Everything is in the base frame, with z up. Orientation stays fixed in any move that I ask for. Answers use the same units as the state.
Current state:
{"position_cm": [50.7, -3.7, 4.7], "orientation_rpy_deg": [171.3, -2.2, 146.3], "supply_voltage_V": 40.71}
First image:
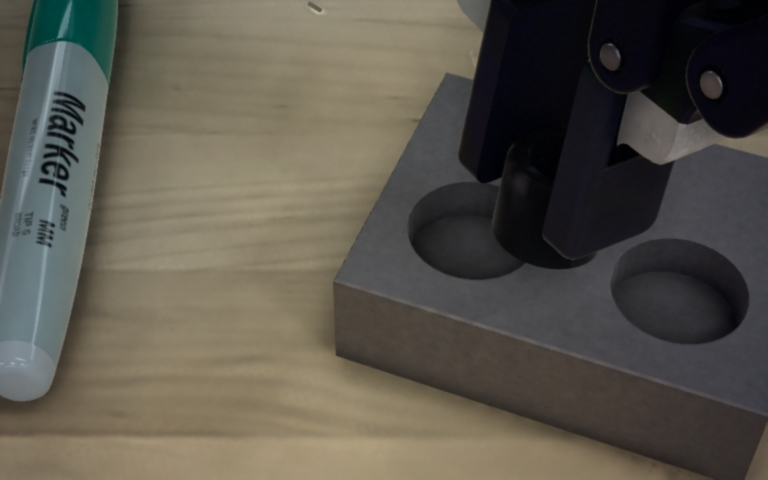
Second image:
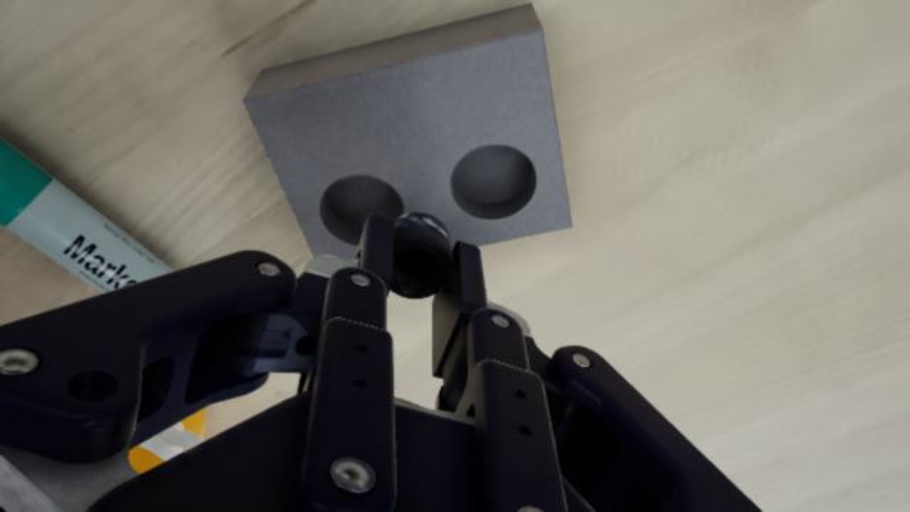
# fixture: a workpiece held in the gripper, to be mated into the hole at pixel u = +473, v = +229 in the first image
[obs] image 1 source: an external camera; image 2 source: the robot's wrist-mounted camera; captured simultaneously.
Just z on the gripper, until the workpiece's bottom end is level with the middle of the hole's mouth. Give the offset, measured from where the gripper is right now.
[0.0, 0.0, -1.3]
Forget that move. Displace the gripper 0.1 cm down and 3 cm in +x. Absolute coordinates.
[53.7, -3.7, 4.6]
